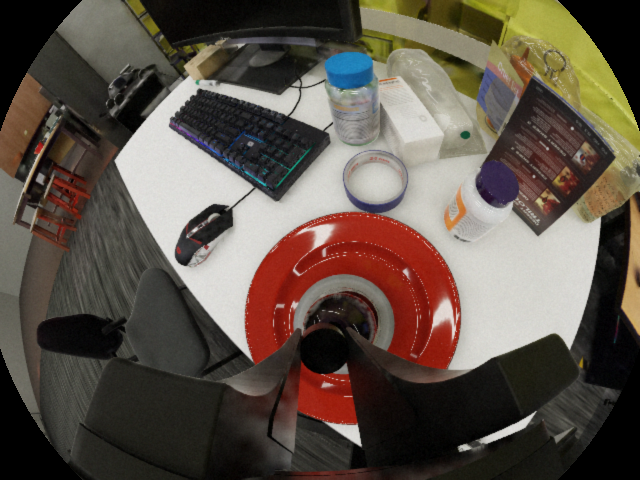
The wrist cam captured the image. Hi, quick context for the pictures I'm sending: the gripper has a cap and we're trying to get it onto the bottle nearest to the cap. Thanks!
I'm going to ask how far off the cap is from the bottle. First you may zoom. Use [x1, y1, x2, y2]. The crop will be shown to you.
[280, 300, 380, 400]
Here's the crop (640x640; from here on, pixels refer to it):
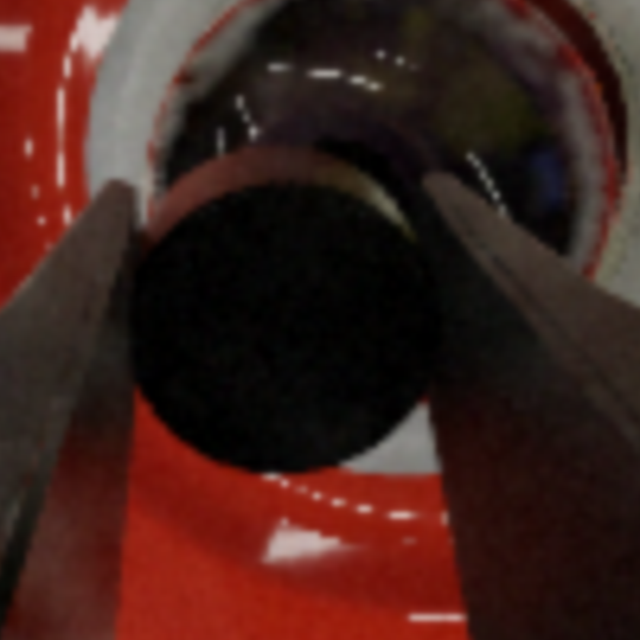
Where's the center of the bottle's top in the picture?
(329, 218)
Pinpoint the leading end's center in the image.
(274, 279)
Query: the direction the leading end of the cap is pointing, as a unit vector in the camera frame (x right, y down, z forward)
[-0.04, 0.22, 0.98]
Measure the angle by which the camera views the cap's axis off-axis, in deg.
13 degrees
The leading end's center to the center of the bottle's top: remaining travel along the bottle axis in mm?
Unclear when looking along the axis: roughly 0 to 17 mm. A look from the side would settle it.
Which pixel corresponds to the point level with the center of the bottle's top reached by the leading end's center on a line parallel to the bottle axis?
(289, 268)
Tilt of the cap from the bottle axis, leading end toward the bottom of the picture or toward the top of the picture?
up
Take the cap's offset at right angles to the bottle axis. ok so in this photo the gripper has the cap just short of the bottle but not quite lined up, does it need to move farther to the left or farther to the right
farther to the right
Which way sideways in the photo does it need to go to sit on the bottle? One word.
right
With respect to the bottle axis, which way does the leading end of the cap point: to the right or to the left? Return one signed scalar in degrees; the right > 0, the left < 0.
-14
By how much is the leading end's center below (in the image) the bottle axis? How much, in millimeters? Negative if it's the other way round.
5.2
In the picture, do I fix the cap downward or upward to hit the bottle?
Fix it upward in the picture.
